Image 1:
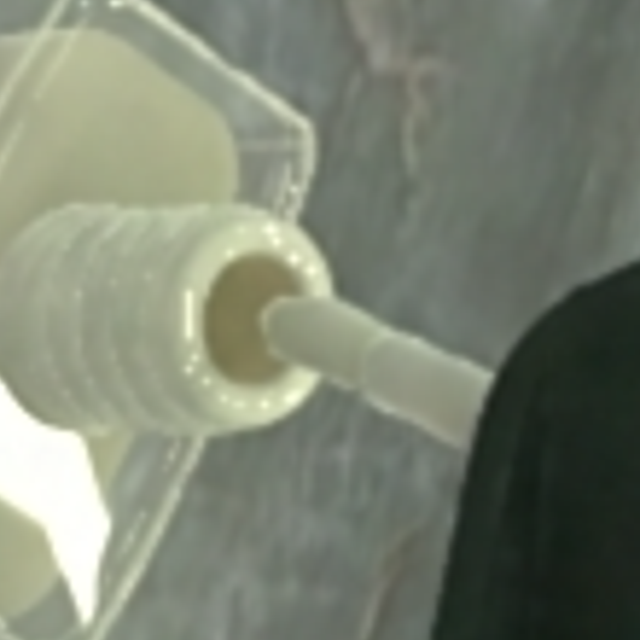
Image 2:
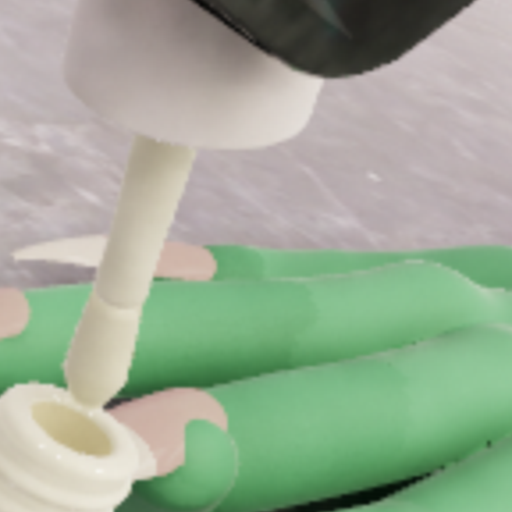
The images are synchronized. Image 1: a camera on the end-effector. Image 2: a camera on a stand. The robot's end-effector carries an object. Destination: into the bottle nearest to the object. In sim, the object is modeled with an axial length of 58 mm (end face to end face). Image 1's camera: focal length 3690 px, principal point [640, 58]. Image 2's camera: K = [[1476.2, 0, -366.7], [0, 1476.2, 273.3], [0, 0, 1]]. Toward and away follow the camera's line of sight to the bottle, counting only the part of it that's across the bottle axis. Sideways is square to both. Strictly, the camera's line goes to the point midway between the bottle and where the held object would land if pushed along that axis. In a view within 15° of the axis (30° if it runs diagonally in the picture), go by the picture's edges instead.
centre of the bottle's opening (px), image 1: [257, 320]
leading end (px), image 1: [280, 314]
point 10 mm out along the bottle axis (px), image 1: [391, 318]
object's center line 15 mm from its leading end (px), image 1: [446, 395]
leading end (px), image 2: [85, 400]
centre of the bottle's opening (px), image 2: [73, 426]
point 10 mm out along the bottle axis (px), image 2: [141, 327]
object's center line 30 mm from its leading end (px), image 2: [194, 45]
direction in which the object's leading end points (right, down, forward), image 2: [-0.04, 0.80, 0.60]
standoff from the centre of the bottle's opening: 2.3 mm
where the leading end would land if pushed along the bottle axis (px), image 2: [70, 422]
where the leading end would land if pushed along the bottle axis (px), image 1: [250, 315]
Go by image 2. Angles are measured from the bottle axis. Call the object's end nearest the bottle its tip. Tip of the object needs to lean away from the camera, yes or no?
No
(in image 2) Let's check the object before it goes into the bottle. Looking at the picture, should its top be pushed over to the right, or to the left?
Right
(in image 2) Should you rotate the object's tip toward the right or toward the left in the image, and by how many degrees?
Toward the left, 13°
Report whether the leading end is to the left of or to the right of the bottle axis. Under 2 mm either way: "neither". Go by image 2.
neither
